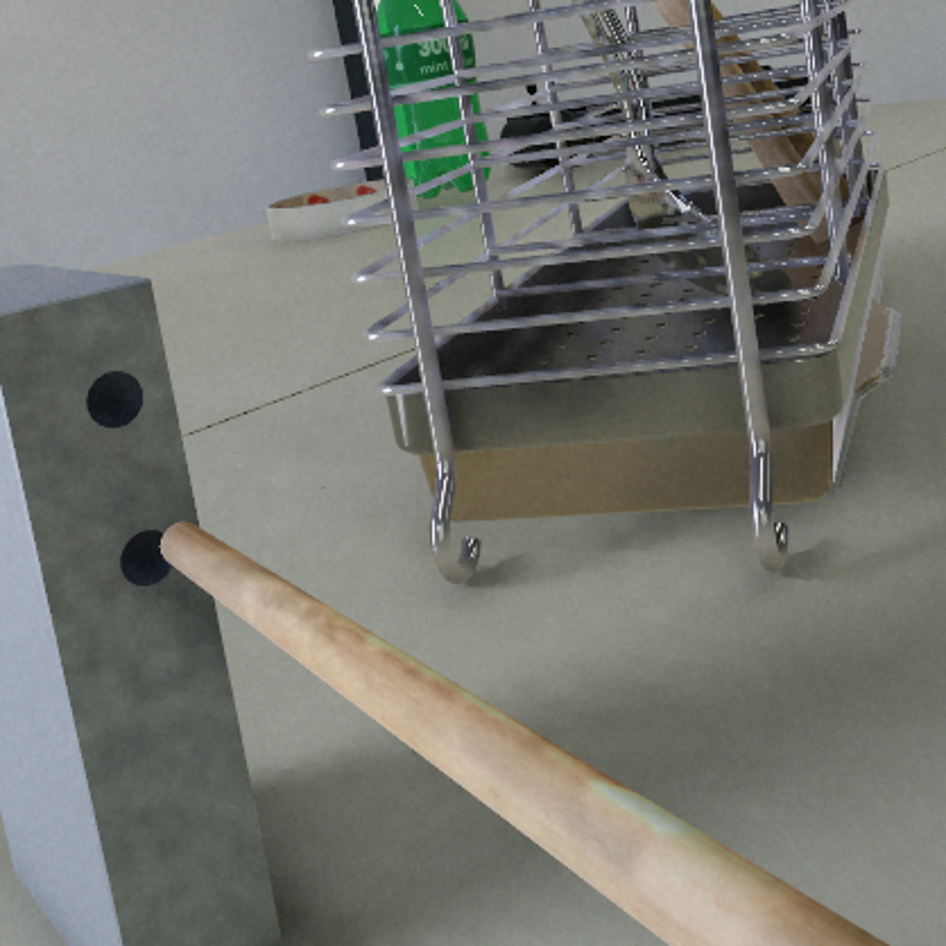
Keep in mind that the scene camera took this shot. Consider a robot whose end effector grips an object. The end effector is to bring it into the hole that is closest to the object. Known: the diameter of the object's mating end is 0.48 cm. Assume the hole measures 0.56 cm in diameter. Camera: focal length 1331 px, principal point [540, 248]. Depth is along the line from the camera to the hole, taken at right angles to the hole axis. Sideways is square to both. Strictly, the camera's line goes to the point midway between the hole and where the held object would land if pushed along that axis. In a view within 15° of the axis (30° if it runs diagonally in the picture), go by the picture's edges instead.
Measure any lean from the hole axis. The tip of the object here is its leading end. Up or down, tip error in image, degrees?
Up 4°
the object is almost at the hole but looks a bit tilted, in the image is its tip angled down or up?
its tip is angled up.
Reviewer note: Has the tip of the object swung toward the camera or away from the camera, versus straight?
The tip has swung 7° toward the camera.
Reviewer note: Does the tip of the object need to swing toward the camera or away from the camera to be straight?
The tip needs to swing 7° away from the camera.
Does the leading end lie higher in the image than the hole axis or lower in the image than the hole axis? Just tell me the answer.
higher
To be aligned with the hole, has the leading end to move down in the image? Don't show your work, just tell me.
yes
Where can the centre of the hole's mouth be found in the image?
[147, 558]
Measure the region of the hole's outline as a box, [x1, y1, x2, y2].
[120, 530, 174, 586]
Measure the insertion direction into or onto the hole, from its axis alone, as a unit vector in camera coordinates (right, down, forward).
[-0.61, -0.03, 0.79]
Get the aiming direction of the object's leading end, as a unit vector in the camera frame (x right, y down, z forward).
[-0.65, -0.14, 0.74]
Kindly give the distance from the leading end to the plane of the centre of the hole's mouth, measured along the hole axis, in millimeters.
5.3 mm
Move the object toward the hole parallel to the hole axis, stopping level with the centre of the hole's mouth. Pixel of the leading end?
[158, 531]
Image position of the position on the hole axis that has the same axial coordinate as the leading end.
[168, 569]
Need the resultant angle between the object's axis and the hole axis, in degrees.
8°
